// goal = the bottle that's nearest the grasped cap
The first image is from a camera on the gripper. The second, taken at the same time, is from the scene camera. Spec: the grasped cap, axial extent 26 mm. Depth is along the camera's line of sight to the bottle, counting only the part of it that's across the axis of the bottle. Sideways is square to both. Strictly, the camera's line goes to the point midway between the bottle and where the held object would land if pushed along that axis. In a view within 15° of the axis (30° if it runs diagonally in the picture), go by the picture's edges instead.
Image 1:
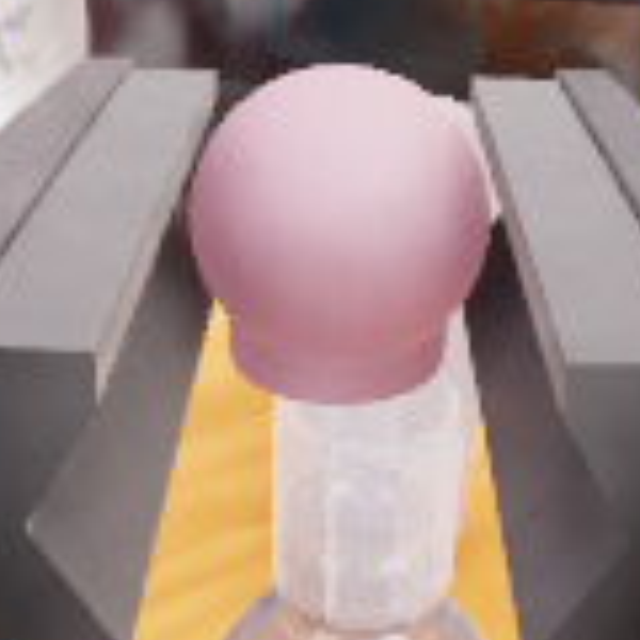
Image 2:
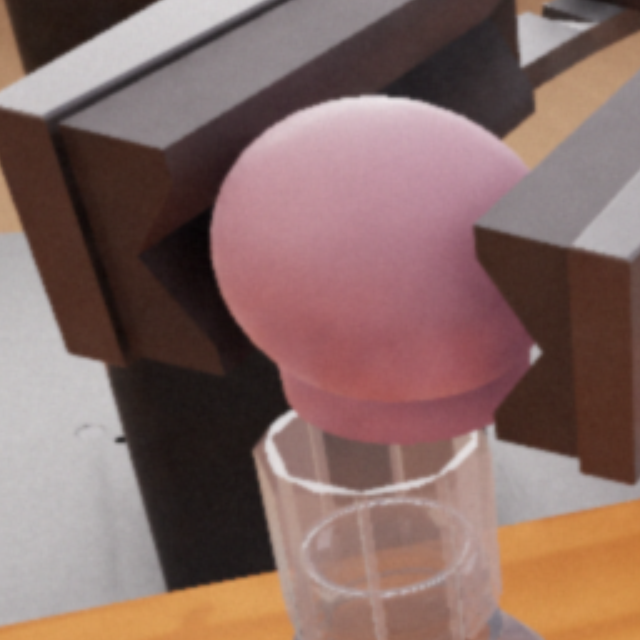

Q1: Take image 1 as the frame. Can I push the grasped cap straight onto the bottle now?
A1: Not yet. Move the grasped cap 3 mm right and 2 mm farther from the camera. Then guide it straight on.

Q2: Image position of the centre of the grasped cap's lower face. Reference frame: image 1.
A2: (336, 350)

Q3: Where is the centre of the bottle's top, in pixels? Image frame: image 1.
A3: (369, 399)

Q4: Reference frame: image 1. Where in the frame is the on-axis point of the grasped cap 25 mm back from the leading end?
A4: (343, 80)

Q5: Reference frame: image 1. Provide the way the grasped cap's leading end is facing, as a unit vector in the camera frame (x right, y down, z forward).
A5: [-0.03, 0.92, 0.40]

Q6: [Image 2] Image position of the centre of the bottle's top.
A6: (374, 438)

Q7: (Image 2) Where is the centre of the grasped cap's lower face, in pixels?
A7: (412, 380)

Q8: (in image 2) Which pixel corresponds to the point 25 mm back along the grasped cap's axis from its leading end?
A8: (382, 119)

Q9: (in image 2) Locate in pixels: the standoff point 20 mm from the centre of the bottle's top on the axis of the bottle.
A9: (347, 242)

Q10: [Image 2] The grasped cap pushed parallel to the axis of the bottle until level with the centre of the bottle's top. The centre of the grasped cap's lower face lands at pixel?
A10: (419, 436)

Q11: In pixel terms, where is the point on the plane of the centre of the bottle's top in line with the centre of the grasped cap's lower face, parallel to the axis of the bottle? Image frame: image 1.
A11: (334, 407)
